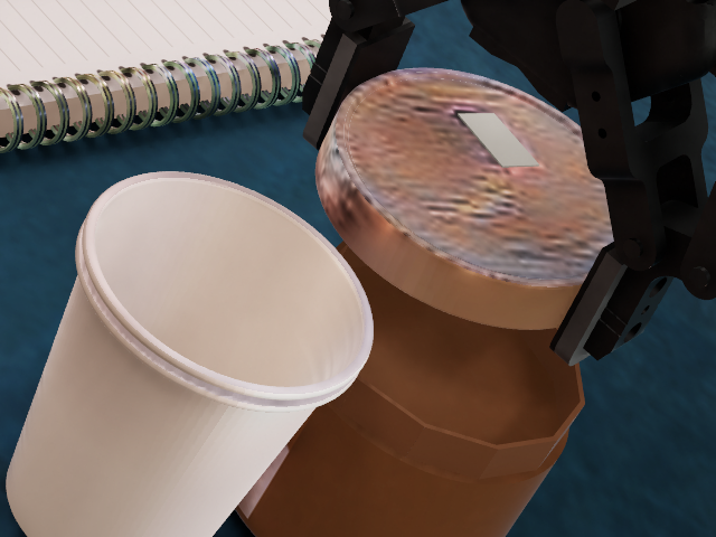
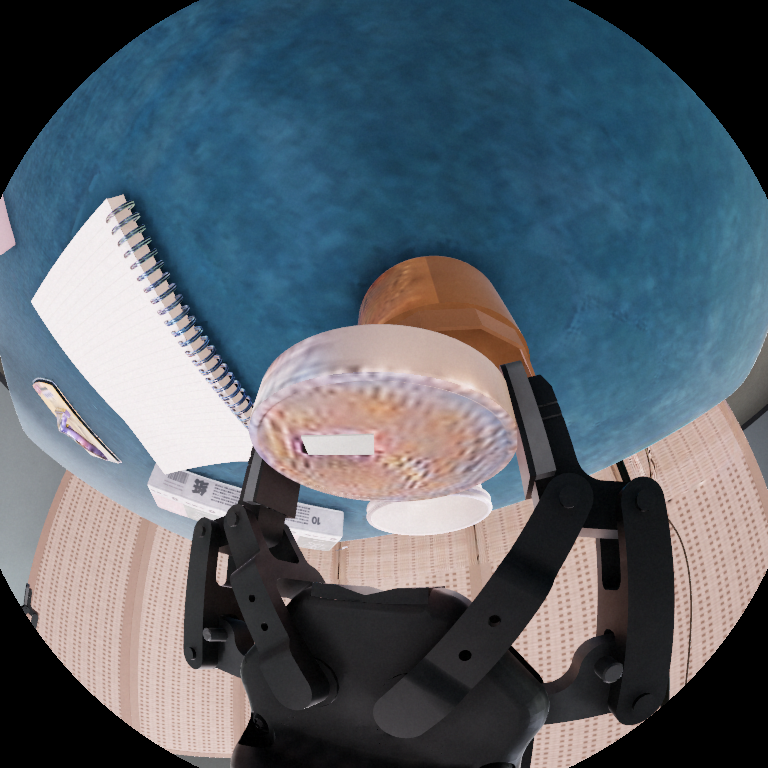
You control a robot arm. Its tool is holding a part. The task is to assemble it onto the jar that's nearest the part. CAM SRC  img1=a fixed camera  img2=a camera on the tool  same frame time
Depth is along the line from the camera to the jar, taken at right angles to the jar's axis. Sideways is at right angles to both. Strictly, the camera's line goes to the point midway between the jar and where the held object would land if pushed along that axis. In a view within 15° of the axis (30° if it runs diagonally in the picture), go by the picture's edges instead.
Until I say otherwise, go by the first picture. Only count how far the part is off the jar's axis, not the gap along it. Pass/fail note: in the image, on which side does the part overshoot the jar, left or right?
Left
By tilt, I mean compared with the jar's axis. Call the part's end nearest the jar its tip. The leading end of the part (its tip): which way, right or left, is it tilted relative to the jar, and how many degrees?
Right, 5°
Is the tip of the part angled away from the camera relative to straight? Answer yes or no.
yes
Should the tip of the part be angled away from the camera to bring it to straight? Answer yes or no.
no
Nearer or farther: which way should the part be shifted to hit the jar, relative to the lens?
Nearer
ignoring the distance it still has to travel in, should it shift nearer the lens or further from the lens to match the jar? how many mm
nearer the lens, 24.6 mm
